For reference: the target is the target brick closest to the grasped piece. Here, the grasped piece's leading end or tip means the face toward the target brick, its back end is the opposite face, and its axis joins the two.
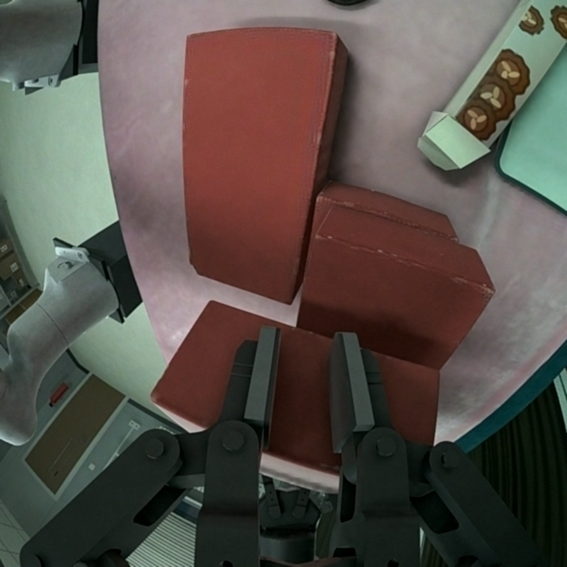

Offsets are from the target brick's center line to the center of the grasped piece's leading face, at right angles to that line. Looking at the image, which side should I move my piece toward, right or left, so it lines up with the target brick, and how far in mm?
Right, 35 mm

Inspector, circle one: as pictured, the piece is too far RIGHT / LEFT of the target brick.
Left

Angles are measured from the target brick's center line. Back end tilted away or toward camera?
away

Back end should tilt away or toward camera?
toward

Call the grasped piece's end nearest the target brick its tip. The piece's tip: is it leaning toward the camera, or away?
toward

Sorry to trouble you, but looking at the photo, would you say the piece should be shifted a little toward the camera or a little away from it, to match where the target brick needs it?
toward
